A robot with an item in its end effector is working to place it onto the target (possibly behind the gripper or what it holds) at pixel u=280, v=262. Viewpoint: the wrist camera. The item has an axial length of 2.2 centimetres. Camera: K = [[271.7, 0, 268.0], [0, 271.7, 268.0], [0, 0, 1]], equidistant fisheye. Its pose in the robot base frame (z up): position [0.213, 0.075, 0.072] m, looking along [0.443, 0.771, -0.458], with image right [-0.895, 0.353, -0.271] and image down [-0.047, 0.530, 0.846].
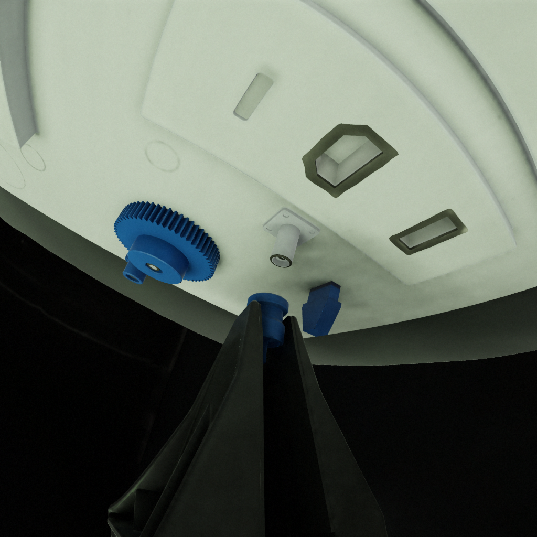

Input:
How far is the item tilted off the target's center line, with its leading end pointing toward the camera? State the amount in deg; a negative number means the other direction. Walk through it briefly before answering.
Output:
Leading end at x=268, y=301
10 mm back along its center line: x=264, y=327
If it were straight, that would be at x=260, y=327
The difference has a component of 0.8 px toward the camera
At about 0.75 px/mm, that's 0.8 / 0.75 = 1.1 mm
Its tail end leans asin(1.1 / 10) = 6° that way, so its leading end points away from the camera
Answer: -6

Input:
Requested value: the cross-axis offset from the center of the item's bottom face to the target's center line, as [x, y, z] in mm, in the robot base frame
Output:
[-1.8, -3.3, 0.0]

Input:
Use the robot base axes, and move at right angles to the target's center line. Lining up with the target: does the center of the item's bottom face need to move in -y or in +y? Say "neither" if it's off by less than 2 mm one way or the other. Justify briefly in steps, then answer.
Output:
Move right ≈ 0.1 mm, along [-0.89, 0.46, 0.00]
Move away from the camera ≈ -3.8 mm, along [0.46, 0.89, 0.00]
y: 0.1 × 0.46 + -3.8 × 0.89 = -3.3 mm
Answer: -y

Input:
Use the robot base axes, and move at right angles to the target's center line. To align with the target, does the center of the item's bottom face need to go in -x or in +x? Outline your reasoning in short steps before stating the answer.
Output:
Move right ≈ 0.1 mm, along [-0.89, 0.46, 0.00]
Move away from the camera ≈ -3.8 mm, along [0.46, 0.89, 0.00]
x: 0.1 × -0.89 + -3.8 × 0.46 = -1.8 mm
Answer: -x

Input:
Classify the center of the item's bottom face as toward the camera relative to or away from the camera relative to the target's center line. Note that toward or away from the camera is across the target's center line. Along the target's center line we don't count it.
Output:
Away

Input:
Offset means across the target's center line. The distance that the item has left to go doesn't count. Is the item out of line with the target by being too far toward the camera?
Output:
No

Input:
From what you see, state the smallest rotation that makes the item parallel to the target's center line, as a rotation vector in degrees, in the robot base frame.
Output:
[-2, 10, 0]

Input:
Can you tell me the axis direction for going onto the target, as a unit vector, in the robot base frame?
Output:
[0.00, 0.00, -1.00]

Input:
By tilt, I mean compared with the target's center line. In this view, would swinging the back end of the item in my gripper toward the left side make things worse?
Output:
No

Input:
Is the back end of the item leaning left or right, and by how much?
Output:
Right, 8°
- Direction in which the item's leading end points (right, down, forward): [0.13, -0.83, 0.55]
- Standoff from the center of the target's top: 14.8 mm
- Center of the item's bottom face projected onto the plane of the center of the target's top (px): x=279, y=266
